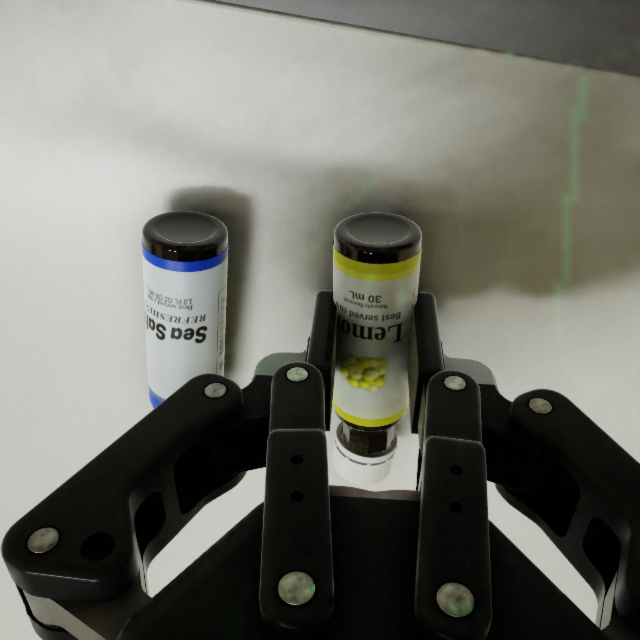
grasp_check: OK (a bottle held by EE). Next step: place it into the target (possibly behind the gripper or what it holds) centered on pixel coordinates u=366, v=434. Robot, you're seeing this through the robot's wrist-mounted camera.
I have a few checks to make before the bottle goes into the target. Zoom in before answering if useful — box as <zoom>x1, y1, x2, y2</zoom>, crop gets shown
<zoom>230, 250, 480, 500</zoom>
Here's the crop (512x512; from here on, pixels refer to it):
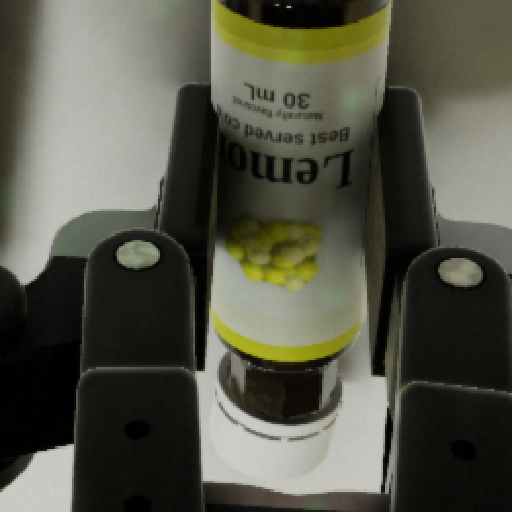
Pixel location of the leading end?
[283, 381]
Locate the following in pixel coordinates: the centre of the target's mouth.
[280, 378]
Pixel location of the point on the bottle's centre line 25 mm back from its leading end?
[288, 257]
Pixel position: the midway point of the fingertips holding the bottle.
[294, 137]
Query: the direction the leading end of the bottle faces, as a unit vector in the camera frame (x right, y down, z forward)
[0.01, 0.83, 0.55]
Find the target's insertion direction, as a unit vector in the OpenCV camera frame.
[-0.11, 0.82, 0.56]
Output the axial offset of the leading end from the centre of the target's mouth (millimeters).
2.4
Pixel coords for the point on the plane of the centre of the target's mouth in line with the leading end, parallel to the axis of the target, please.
[280, 391]
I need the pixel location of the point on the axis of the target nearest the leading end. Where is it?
[282, 368]
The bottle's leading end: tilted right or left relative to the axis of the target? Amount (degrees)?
7° right
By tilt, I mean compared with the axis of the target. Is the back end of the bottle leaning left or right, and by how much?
Left, 7°
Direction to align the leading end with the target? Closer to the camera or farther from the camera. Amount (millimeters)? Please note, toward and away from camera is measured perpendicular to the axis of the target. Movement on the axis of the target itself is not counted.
3.0 mm farther
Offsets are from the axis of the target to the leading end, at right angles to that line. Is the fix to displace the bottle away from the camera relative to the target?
Yes
